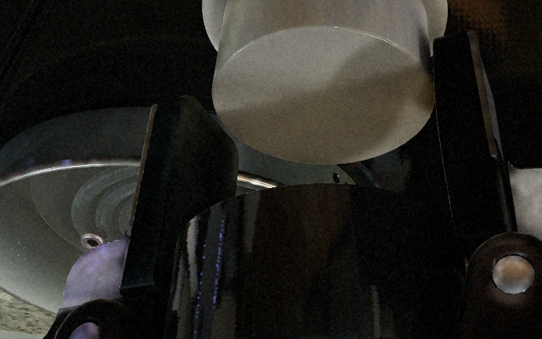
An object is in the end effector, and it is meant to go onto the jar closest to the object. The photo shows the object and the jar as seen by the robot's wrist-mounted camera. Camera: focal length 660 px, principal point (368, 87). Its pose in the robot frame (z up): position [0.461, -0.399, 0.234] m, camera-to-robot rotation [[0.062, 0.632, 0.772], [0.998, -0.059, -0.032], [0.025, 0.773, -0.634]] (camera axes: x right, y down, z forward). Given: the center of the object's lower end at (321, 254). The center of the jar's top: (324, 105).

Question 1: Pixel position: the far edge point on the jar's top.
(322, 165)
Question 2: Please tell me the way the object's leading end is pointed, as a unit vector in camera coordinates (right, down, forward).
[-0.04, -0.78, 0.62]
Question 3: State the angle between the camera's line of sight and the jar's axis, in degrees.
52°
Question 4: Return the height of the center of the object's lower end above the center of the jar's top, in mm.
25 mm
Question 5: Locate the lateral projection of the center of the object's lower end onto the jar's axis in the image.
(321, 235)
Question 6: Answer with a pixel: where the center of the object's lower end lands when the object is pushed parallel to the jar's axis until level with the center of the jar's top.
(324, 127)
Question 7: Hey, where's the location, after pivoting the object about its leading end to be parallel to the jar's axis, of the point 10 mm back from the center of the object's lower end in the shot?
(320, 317)
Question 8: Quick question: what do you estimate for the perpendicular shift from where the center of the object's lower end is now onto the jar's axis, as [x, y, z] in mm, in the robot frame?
[-6.7, 0.7, 0.0]
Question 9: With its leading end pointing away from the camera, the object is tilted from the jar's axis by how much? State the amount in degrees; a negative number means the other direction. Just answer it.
-1
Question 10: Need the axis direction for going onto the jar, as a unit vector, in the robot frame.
[0.00, 0.00, -1.00]
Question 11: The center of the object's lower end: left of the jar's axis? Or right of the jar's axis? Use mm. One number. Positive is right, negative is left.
0
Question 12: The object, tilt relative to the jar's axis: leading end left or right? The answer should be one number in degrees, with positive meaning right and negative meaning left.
-1
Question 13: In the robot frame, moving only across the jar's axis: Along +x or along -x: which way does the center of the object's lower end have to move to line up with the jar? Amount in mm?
-x, 7 mm
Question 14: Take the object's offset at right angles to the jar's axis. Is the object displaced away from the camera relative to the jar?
Yes
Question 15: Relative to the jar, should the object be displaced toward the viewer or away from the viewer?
Toward the viewer
